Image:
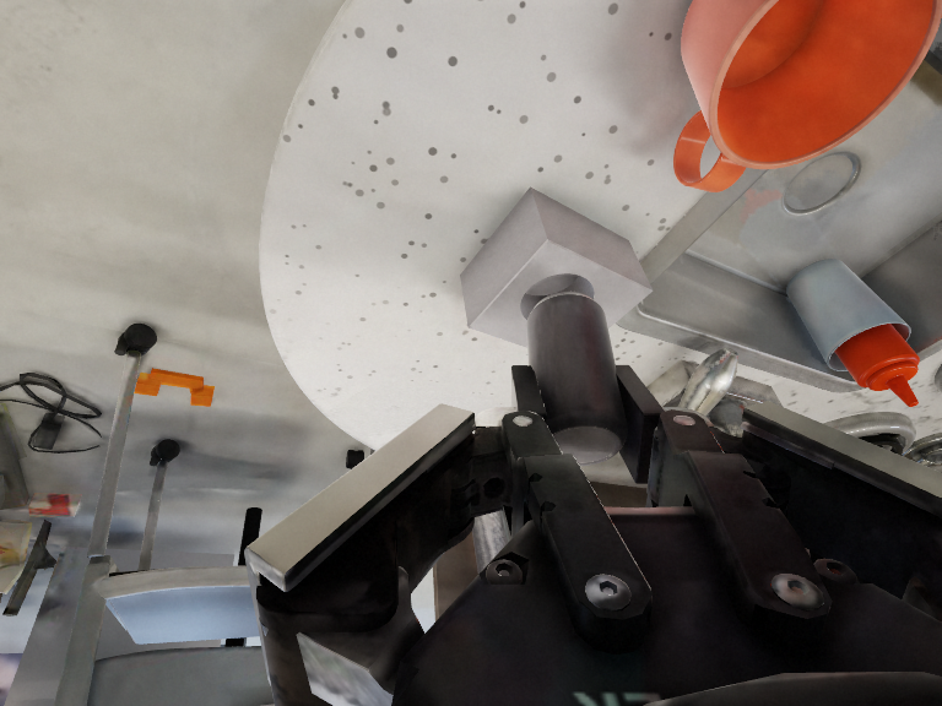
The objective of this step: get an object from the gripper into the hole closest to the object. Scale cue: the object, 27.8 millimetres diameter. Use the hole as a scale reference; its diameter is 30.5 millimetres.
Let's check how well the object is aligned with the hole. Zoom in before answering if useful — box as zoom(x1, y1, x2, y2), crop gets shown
zoom(390, 170, 760, 540)
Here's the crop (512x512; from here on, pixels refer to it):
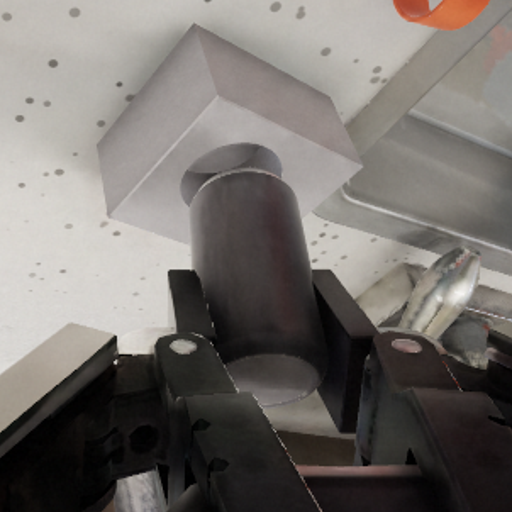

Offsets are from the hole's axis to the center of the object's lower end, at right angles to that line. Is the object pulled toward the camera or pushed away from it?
pulled

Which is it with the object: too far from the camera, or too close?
Too close to the camera, 15.0 mm.

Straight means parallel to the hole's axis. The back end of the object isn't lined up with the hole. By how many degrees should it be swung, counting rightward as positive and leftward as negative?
+7°

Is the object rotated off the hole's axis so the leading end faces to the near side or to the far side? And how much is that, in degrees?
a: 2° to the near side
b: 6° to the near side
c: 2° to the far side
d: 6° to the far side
d

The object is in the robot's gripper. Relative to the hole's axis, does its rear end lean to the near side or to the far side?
near side

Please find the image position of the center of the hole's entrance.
(231, 181)

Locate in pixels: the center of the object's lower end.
(241, 201)

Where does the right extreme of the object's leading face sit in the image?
(289, 190)

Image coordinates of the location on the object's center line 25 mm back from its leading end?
(250, 275)

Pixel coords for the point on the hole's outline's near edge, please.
(220, 146)

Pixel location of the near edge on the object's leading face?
(231, 166)

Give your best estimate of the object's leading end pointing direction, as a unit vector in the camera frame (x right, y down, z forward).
[0.03, -0.75, 0.66]

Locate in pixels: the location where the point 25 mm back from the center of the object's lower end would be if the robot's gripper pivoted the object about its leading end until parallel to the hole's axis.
(265, 277)

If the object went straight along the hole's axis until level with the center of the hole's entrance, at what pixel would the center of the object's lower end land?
(224, 146)
